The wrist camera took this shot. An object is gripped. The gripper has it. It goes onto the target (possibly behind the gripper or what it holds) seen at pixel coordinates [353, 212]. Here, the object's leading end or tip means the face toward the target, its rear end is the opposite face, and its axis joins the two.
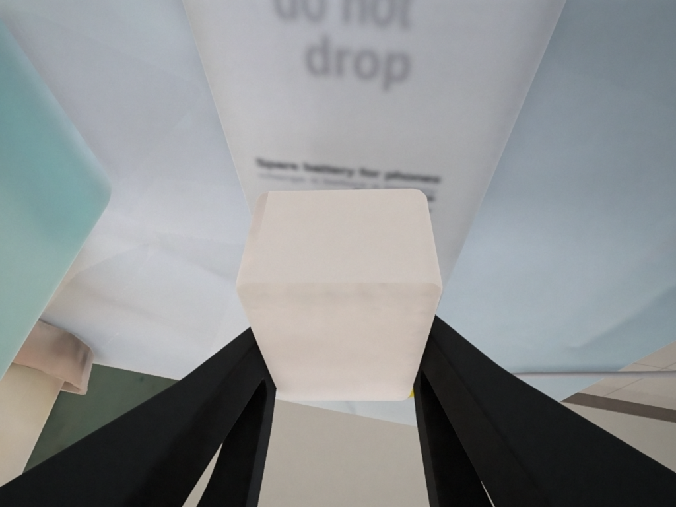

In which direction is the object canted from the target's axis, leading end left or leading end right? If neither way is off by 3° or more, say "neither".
Left

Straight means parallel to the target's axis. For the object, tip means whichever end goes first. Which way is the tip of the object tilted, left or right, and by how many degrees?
Left, 8 degrees

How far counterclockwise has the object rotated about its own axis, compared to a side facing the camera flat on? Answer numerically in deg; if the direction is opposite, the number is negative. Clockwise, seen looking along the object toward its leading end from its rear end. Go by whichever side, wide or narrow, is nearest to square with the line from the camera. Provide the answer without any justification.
3

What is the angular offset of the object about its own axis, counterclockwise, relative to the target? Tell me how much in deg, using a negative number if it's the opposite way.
2

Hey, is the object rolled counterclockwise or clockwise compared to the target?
Counterclockwise

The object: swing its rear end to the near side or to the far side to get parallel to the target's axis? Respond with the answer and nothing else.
Far side

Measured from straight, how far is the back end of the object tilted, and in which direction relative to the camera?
4°, toward the camera

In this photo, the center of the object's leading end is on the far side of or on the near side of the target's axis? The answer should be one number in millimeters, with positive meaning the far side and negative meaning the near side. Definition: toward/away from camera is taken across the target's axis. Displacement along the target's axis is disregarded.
-0.5

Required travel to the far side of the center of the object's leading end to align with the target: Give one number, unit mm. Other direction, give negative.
0.5
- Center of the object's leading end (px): [342, 271]
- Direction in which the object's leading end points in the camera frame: [0.03, -0.77, 0.63]
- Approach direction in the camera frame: [0.18, -0.80, 0.58]
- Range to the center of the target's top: 10.4 cm
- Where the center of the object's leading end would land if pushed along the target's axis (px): [354, 211]
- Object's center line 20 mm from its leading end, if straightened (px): [326, 348]
